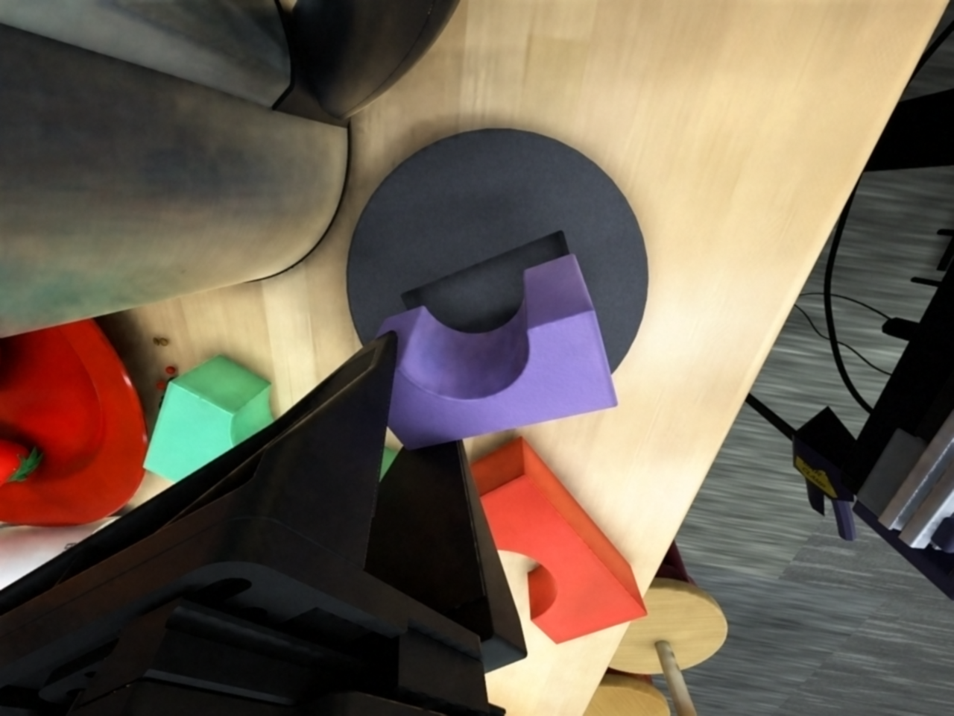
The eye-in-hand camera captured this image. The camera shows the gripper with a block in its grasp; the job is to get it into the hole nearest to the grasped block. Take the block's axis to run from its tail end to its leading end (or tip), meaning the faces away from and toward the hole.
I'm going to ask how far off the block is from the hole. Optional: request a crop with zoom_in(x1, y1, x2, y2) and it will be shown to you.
zoom_in(320, 70, 720, 470)
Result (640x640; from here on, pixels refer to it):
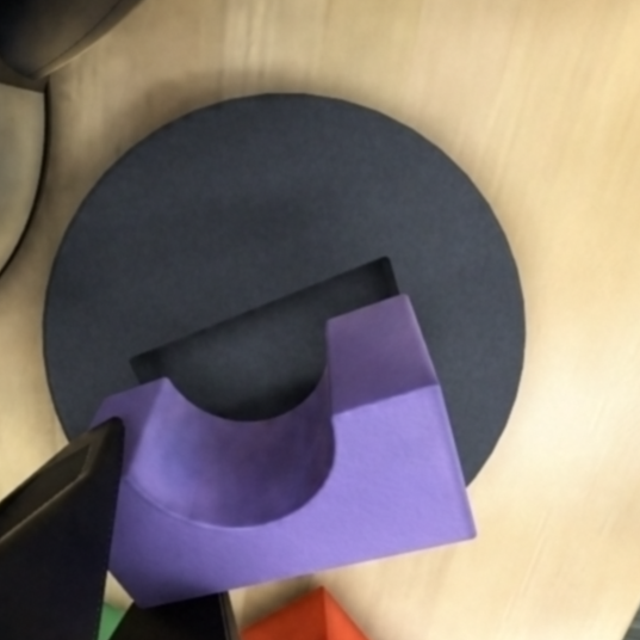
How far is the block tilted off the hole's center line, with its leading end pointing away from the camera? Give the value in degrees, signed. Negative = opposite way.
-13.7
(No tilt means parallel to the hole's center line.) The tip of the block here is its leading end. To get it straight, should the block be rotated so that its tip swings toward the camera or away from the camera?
Away from the camera
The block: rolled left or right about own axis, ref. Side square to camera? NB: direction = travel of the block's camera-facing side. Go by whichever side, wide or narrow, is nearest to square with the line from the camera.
Left
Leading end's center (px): (270, 412)
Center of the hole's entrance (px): (276, 375)
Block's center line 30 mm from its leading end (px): (262, 494)
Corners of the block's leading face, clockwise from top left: (102, 397), (407, 291), (442, 427), (171, 501)
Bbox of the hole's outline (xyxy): [127, 254, 427, 474]
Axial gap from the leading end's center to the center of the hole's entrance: 32 mm
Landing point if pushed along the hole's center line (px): (274, 375)
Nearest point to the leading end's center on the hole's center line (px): (273, 412)
